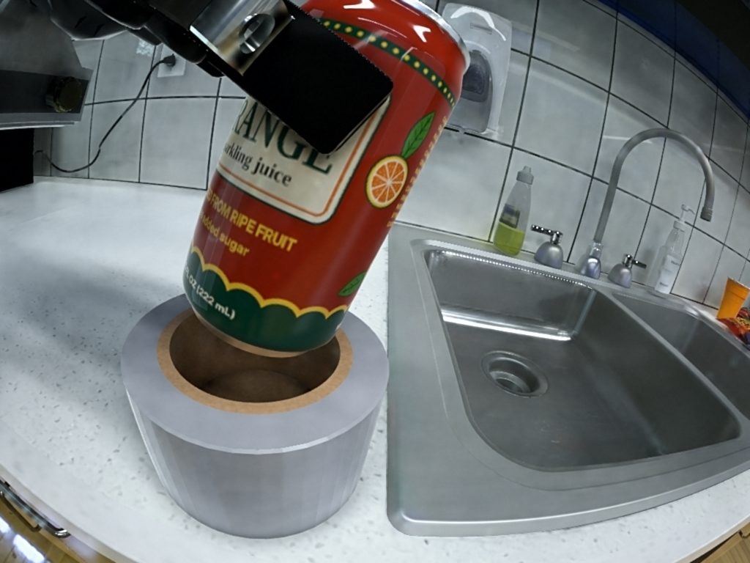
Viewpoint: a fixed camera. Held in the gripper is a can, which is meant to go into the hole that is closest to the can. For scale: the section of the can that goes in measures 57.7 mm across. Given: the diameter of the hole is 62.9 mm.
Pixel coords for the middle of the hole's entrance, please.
(254, 341)

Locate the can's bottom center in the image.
(255, 313)

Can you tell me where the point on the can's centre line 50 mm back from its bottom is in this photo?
(310, 180)

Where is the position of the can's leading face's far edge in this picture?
(257, 282)

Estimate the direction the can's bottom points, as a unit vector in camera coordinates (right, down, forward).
[-0.45, 0.85, 0.29]

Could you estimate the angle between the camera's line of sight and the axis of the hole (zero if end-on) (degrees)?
55 degrees

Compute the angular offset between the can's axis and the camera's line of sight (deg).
60 degrees

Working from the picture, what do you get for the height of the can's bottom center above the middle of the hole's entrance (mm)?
10.0 mm

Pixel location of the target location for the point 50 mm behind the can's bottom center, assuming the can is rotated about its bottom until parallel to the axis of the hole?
(267, 169)

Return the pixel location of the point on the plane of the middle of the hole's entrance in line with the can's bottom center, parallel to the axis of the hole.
(255, 336)

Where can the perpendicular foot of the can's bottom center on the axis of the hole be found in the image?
(255, 317)

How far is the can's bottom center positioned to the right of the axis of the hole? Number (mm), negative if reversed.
+0.1

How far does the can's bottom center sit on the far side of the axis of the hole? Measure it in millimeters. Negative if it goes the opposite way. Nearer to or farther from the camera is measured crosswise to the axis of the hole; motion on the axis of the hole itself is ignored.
+3.2

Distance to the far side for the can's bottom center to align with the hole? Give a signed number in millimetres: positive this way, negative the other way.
-3.2

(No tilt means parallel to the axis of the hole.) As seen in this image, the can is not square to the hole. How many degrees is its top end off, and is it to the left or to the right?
16 degrees, to the right

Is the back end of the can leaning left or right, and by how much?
Right, 16°
